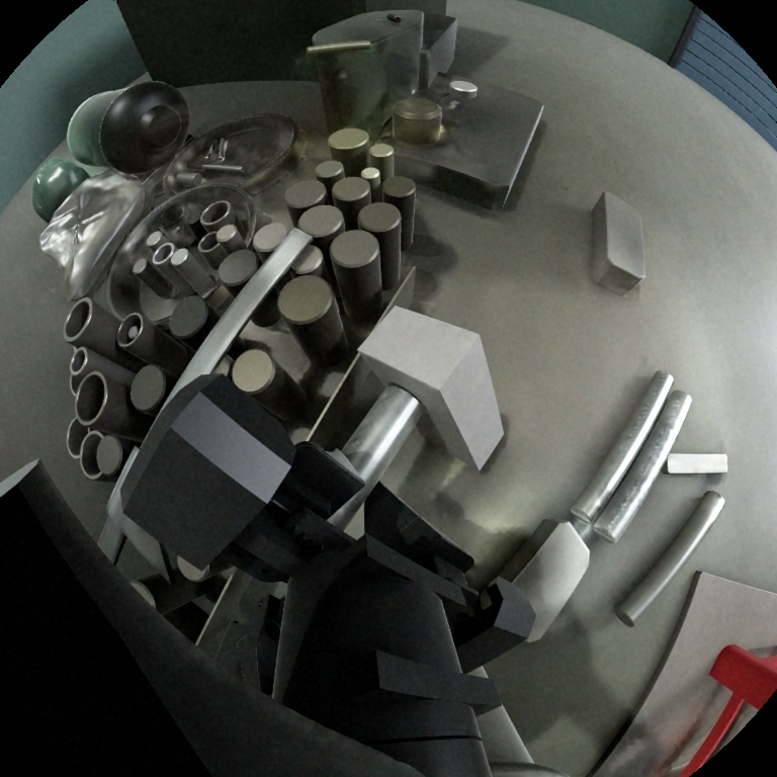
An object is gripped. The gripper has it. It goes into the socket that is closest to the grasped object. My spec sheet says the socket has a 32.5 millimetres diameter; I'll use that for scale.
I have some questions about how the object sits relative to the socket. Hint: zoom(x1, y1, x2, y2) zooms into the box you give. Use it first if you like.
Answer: zoom(320, 350, 460, 490)
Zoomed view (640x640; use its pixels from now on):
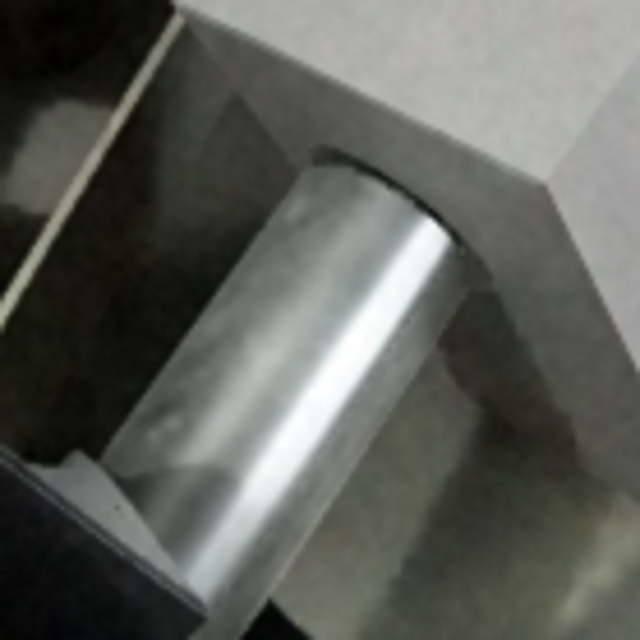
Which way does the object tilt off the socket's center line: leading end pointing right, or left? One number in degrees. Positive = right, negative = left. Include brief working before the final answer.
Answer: Leading end at [389, 225]
50 mm back along its center line: [186, 524]
If it were straight, that would be at [167, 514]
The difference has a component of 20.8 px right
At about 7.57 px/mm, that's 20.8 / 7.57 = 2.7 mm
Its rear end leans asin(2.7 / 50) = 3° that way, so its leading end points left
=> -3
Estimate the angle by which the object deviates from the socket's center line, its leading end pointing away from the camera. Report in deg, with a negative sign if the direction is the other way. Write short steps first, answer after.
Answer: If it were straight, the object would be seen about 77° from end-on
It's seen about 69° from end-on
Its rear end leans 77 - 69 = 8° towards the camera, so its leading end points away from the camera
=> 8
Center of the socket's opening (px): [400, 219]
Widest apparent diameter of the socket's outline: 230 px
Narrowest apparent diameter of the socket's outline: 52 px
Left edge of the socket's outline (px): [309, 149]
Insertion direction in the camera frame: [0.61, -0.77, 0.21]
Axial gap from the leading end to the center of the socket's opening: 2.4 mm
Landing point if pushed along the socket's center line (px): [400, 212]
